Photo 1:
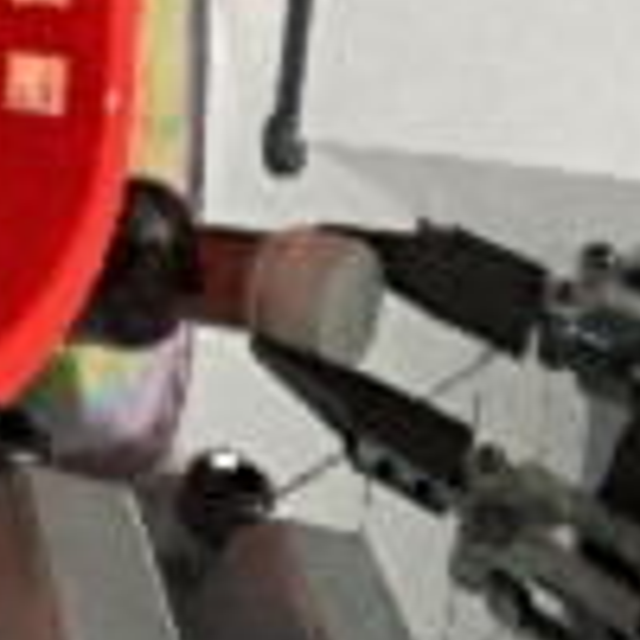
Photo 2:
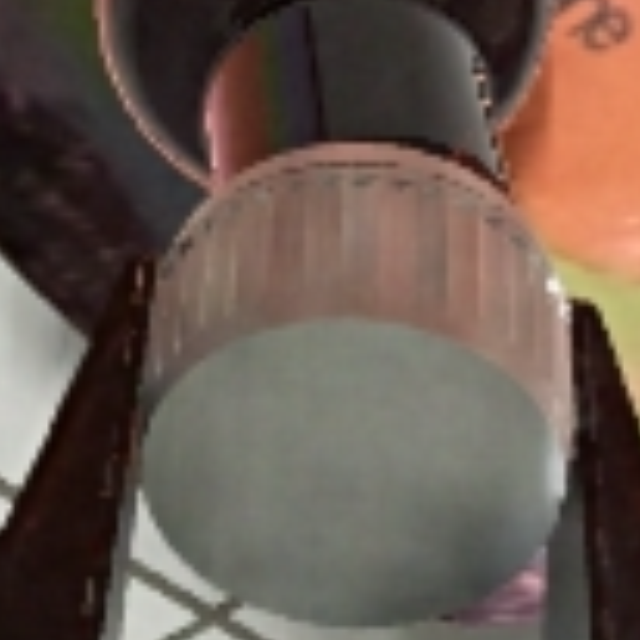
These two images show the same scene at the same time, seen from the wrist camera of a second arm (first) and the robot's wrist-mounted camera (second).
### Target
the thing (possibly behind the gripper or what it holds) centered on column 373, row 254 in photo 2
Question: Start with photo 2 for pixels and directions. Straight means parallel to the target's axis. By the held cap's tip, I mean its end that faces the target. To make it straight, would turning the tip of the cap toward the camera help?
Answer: Yes
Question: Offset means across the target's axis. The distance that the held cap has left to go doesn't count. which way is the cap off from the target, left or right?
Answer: left
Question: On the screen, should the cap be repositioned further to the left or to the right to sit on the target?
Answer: It should be repositioned further to the right.
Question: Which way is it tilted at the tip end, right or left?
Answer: right
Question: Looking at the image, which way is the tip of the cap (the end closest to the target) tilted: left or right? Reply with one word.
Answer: right
